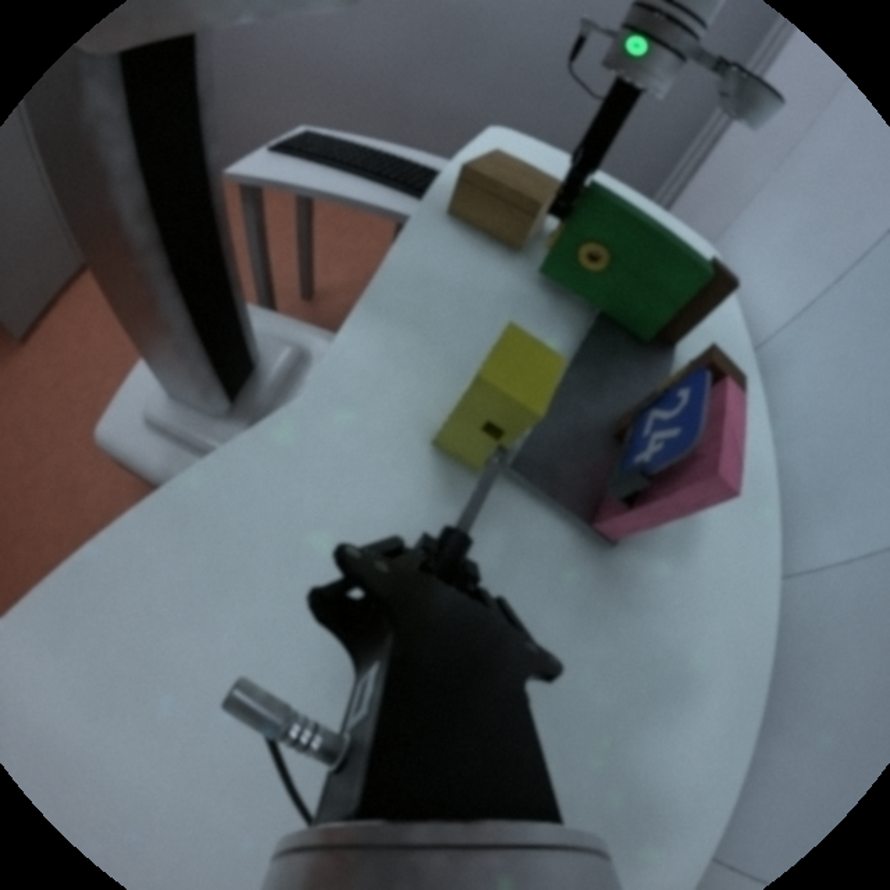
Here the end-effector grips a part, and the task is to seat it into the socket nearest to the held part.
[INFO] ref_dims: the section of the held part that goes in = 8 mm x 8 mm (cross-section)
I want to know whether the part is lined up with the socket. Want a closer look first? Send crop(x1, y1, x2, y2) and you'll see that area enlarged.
crop(440, 370, 580, 510)
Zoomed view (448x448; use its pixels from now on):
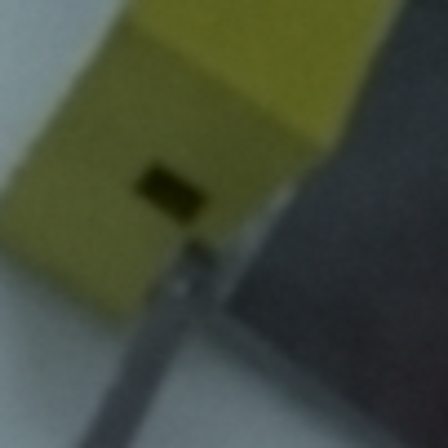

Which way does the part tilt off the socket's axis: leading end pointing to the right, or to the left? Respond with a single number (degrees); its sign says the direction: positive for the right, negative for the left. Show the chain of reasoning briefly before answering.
Leading end at x=199, y=246
30 mm back along its center line: x=131, y=383
If it were straight, that would be at x=129, y=384
The difference has a component of 0.9 px to the right
At about 5.99 px/mm, that's 0.9 / 5.99 = 0.2 mm
Its rear end leans asin(0.2 / 30) = 0° that way
So: 0
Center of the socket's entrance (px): x=172, y=195
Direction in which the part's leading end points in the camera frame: [0.45, -0.75, 0.48]
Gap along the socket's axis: 7.3 mm
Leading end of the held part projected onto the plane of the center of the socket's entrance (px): x=215, y=215
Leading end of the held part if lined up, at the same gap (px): x=156, y=226
